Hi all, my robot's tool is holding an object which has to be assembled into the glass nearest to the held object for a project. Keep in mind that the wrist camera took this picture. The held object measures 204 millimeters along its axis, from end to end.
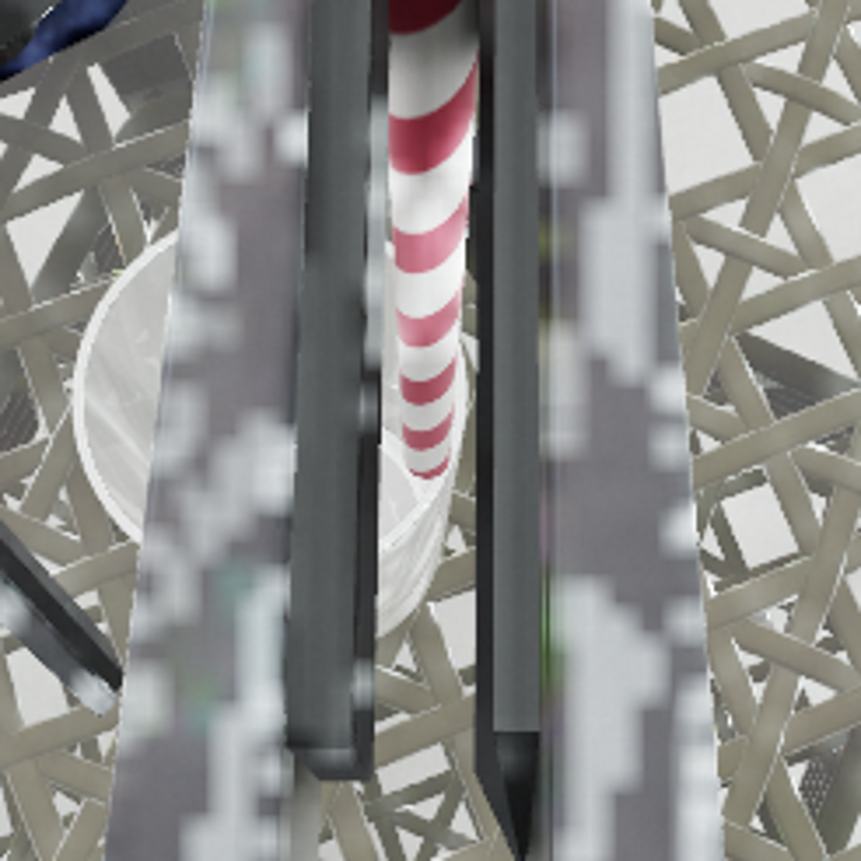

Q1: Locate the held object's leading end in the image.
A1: [427, 456]
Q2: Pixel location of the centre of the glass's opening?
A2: [269, 390]
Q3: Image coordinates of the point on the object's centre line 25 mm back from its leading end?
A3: [427, 413]
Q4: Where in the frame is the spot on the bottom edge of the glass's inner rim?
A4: [264, 578]
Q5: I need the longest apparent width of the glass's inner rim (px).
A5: 374
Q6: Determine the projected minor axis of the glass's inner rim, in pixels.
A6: 354
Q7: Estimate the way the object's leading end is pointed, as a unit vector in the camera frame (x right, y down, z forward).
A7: [0.00, 0.28, 0.96]
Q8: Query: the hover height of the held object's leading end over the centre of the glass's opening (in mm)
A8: 6.5
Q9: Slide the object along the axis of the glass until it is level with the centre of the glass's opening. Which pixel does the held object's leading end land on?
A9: [427, 466]
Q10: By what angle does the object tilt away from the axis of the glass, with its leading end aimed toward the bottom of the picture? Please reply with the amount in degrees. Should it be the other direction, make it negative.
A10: 0.6
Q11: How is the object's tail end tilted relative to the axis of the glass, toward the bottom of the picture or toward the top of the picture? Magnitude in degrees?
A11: 0.6 deg up
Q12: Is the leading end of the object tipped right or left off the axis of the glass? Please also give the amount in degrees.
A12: 0.1 deg left
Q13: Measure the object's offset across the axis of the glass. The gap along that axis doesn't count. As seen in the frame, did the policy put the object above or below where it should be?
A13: Below
